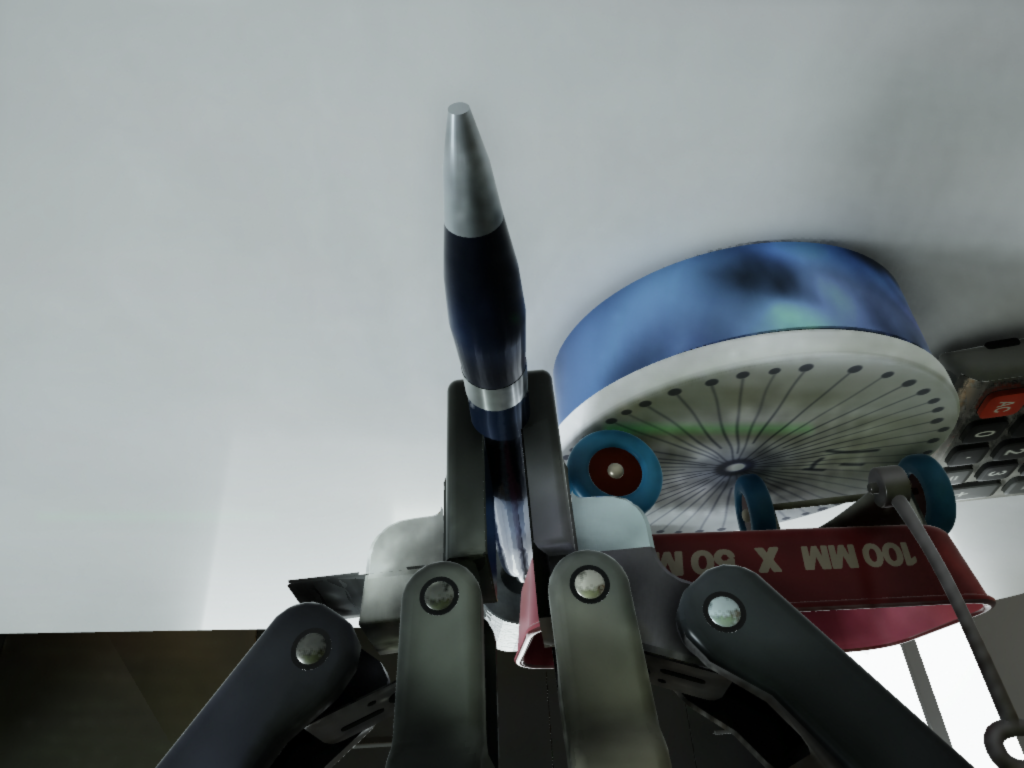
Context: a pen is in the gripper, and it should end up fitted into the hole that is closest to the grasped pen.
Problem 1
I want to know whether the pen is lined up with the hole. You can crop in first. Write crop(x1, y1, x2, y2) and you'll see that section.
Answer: crop(430, 480, 580, 630)
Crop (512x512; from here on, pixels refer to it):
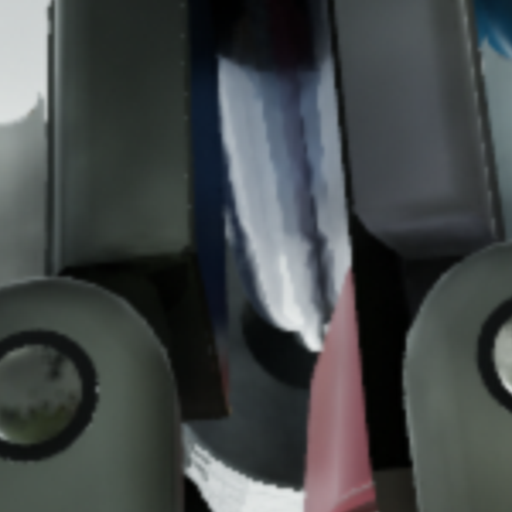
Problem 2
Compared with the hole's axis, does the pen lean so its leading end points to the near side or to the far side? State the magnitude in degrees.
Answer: 1 deg to the near side
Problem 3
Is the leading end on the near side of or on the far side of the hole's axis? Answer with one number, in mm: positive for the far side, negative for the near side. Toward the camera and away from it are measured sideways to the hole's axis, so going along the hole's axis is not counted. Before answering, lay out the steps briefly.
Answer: Leading end at (317, 330), hole at (310, 317)
Gap along the axis ≈ 6.3 mm
Pushed straight in, it lands at (310, 353)
Its miss has a component of 34.6 px to the near side
Scale that way ≈ 11.79 px/mm
Offset = 34.6 / 11.79 = 2.9 mm
So: -2.9
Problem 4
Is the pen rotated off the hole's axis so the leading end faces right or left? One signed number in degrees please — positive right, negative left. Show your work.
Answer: Leading end at (317, 330)
50 mm back along its center line: (278, 46)
If it were straight, that would be at (394, 92)
The difference has a component of 123.9 px left
At about 15.85 px/mm, that's 123.9 / 15.85 = 7.8 mm
Its tail end leans asin(7.8 / 50) = 9° that way, so its leading end points right
So: 9
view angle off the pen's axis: 21 deg
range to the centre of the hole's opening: 20.1 cm
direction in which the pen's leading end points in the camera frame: [0.06, 0.59, 0.80]
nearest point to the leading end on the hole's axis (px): (317, 293)
